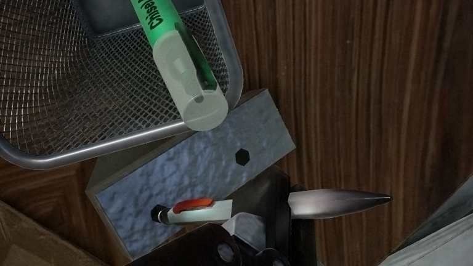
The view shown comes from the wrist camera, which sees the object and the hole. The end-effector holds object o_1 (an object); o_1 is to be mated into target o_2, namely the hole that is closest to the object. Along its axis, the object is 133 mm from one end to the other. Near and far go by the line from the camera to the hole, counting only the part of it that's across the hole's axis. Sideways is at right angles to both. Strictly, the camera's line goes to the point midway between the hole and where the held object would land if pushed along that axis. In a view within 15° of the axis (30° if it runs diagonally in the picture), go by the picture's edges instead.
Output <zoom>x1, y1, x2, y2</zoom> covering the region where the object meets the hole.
<zoom>120, 166, 220, 266</zoom>
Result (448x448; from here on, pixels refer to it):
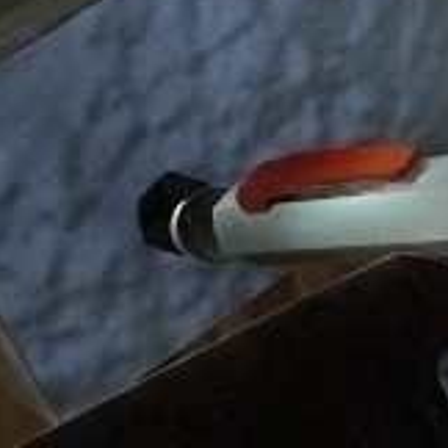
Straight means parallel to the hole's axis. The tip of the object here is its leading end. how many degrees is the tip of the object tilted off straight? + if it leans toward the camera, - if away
+3°
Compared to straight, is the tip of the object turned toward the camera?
Yes
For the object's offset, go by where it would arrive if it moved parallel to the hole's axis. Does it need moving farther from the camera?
Yes.
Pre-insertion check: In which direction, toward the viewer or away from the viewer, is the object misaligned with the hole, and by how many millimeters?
Toward the viewer, 2 mm
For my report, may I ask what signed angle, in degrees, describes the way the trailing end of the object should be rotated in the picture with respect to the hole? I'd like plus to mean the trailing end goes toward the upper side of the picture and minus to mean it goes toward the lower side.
-10°
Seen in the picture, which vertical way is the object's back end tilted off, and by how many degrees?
Up, 10°
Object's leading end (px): (196, 227)
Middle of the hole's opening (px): (176, 213)
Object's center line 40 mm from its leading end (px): (391, 211)
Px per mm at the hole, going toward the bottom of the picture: 9.3
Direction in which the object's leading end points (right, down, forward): [-0.56, 0.17, 0.81]
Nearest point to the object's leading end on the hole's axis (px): (211, 225)
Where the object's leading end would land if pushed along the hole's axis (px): (161, 214)
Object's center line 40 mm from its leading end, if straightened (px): (351, 282)
